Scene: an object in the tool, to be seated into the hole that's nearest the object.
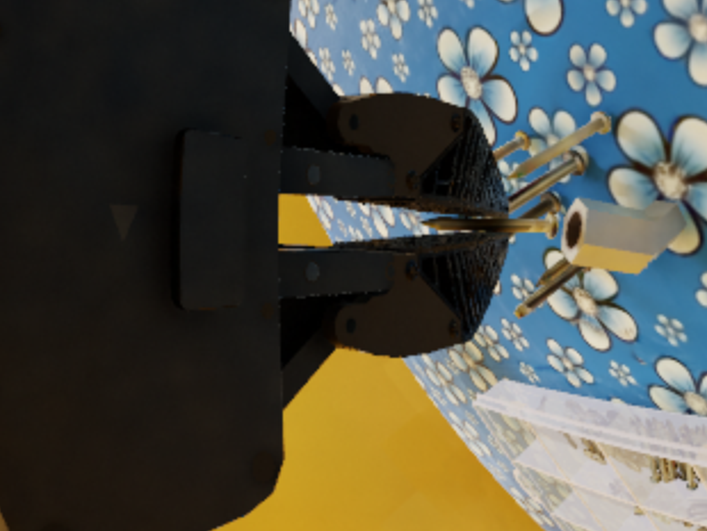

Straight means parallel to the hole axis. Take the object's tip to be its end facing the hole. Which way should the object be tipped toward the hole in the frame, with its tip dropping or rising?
dropping
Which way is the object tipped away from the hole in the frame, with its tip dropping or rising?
rising
